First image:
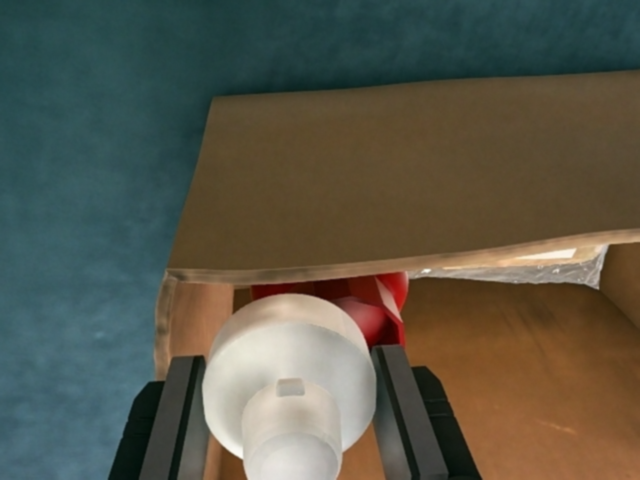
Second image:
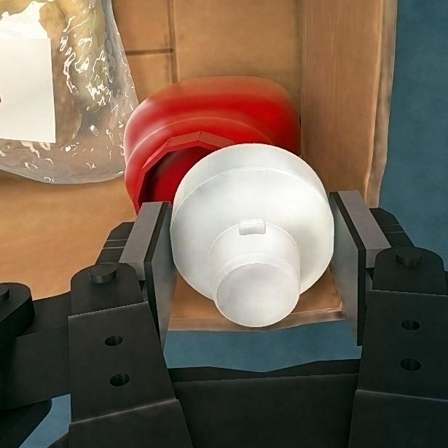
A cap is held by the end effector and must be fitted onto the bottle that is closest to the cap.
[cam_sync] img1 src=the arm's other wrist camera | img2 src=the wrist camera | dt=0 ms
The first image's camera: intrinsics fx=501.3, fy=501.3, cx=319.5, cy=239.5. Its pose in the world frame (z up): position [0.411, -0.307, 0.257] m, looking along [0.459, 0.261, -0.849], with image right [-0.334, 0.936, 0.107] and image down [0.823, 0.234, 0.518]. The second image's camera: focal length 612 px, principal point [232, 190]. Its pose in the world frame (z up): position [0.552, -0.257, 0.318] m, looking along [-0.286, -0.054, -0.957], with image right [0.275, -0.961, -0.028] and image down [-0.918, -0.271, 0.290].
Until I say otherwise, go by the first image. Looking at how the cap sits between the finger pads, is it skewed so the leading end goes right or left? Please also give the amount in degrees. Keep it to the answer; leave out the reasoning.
Right, 0.2 degrees

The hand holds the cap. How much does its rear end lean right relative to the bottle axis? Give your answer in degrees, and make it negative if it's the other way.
-0.3

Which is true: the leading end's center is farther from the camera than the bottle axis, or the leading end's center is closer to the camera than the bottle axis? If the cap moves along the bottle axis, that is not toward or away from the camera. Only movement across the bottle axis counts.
Closer

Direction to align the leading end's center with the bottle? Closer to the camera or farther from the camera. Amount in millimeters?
Farther, 3 mm

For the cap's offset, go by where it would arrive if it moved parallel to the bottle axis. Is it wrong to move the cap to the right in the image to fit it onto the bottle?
No

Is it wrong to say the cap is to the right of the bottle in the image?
Yes

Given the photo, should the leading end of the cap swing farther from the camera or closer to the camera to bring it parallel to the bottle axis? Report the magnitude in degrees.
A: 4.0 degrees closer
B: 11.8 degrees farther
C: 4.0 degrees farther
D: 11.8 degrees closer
D

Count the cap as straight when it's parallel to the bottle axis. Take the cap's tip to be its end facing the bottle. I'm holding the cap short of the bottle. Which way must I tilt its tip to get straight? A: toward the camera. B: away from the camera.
A
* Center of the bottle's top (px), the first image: [342, 348]
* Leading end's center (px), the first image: [289, 364]
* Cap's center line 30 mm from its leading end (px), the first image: [292, 448]
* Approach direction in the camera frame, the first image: [-0.11, -0.52, 0.85]
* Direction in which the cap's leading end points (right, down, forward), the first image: [-0.08, -0.34, 0.94]
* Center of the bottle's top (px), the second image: [196, 203]
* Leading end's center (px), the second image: [250, 213]
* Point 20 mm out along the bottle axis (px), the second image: [189, 228]
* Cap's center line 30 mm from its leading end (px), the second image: [255, 280]
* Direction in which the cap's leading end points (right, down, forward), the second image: [-0.01, -0.48, 0.88]
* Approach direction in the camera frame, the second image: [0.03, -0.29, 0.96]
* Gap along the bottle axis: 6 mm
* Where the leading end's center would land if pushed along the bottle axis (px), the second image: [250, 205]
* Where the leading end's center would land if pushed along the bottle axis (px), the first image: [288, 348]

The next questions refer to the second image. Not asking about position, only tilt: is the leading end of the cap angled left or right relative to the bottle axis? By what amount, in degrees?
Left, 3.7 degrees

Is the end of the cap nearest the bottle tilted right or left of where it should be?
left
